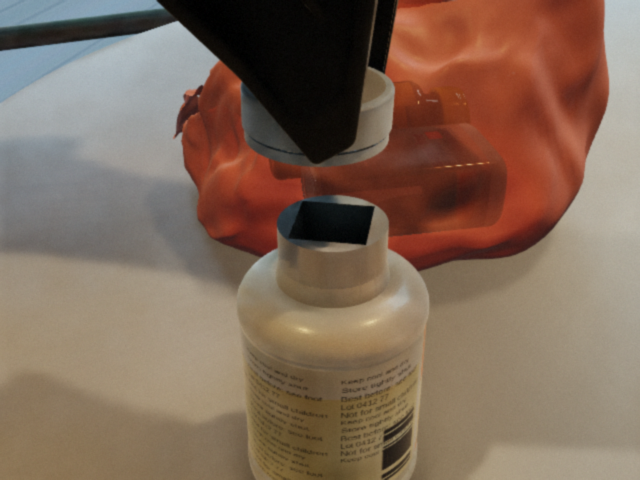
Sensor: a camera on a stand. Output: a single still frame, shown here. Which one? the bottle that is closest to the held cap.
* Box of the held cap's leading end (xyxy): [244, 107, 388, 166]
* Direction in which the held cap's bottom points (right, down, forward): [-0.02, 0.85, 0.53]
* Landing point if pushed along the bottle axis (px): x=317, y=213
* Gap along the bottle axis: 24 mm
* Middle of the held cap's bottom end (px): x=316, y=134
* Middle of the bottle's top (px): x=332, y=221

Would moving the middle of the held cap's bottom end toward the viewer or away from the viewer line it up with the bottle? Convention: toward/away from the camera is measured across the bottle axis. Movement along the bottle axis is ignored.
Toward

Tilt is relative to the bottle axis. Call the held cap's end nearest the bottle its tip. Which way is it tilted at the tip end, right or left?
left

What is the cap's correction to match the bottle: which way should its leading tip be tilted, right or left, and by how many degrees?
Right, 2 degrees
